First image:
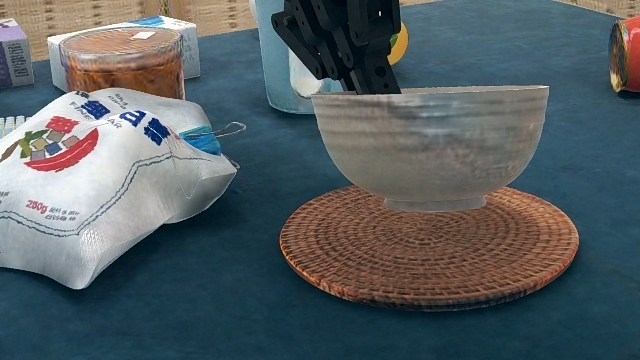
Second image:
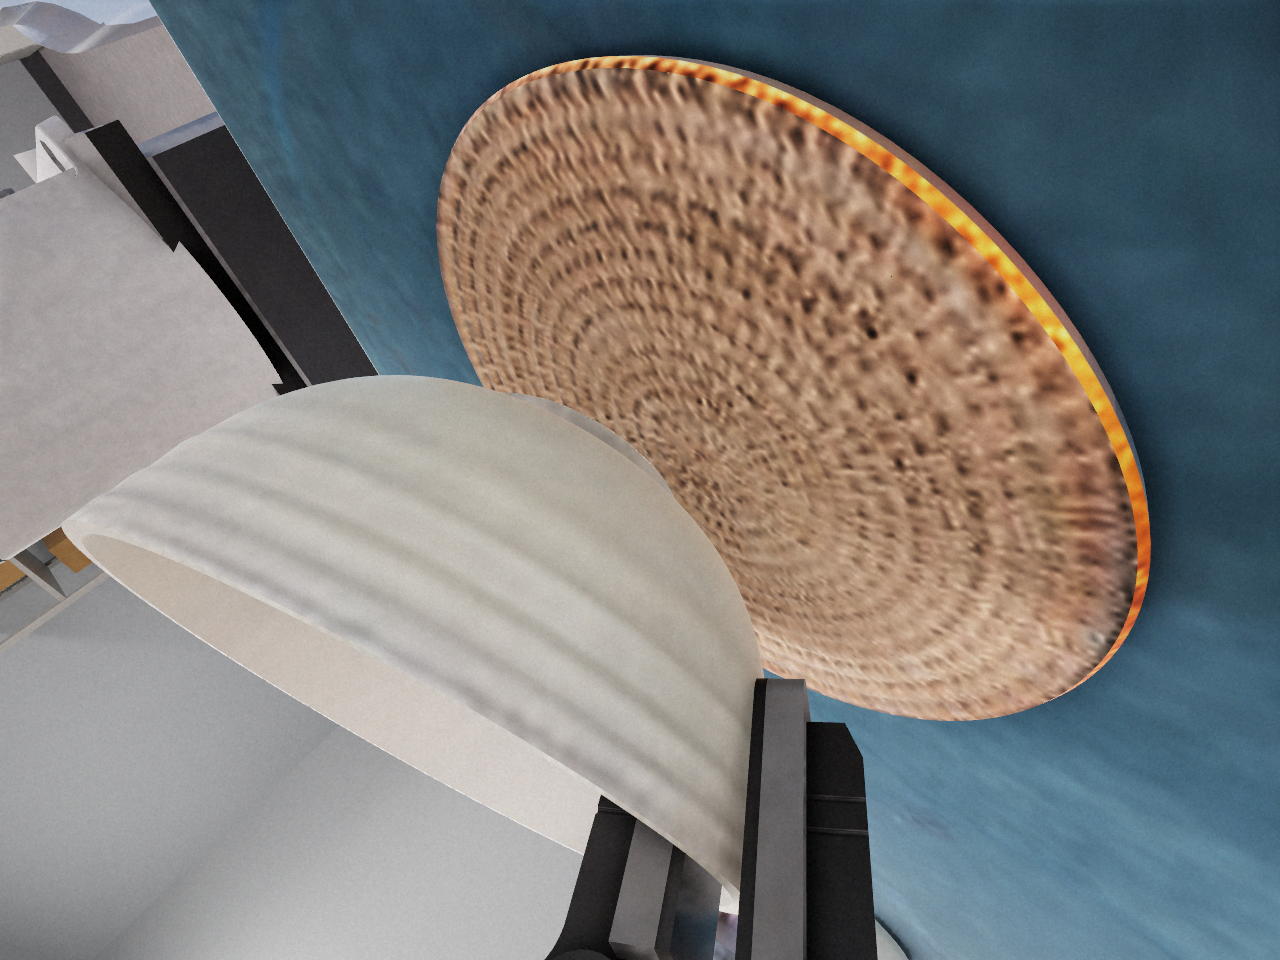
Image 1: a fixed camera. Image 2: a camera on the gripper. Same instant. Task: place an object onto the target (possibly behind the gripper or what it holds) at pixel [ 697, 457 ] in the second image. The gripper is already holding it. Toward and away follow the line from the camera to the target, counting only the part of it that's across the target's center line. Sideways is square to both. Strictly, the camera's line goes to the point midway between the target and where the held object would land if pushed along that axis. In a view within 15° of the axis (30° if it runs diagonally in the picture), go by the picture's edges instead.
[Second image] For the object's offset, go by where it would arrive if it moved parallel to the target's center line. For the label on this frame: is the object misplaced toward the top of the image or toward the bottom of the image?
Top

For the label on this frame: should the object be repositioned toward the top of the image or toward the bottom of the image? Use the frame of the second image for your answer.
Bottom

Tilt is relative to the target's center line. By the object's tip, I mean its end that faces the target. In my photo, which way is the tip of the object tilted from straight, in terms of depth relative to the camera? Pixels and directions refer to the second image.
Away from the camera

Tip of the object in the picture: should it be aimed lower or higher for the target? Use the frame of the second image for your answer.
lower

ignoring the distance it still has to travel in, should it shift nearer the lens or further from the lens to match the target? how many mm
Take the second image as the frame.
nearer the lens, 8.7 mm
